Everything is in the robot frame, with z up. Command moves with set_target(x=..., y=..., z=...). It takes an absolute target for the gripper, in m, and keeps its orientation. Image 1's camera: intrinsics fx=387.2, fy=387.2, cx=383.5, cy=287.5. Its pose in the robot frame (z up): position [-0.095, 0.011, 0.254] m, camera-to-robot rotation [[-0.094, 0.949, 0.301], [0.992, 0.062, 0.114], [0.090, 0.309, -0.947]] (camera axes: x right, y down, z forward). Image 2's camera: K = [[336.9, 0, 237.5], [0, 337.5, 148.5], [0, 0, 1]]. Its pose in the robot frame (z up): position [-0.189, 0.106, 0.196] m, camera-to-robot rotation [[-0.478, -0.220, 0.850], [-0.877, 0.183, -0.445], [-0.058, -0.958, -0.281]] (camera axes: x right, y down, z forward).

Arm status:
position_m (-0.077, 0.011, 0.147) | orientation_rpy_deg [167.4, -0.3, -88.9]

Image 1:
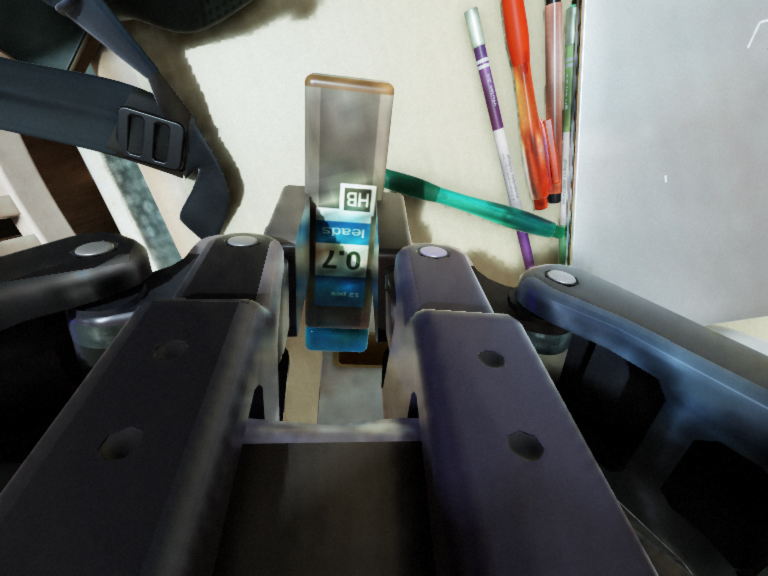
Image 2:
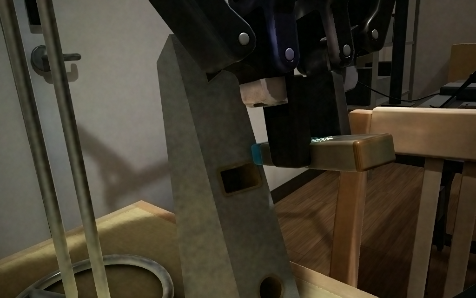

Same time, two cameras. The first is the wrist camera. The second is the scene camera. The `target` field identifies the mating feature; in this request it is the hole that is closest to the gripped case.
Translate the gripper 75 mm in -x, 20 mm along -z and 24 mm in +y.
set_target(x=-0.152, y=0.035, z=0.127)
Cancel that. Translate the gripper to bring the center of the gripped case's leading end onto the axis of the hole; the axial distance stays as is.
set_target(x=-0.081, y=0.023, z=0.138)
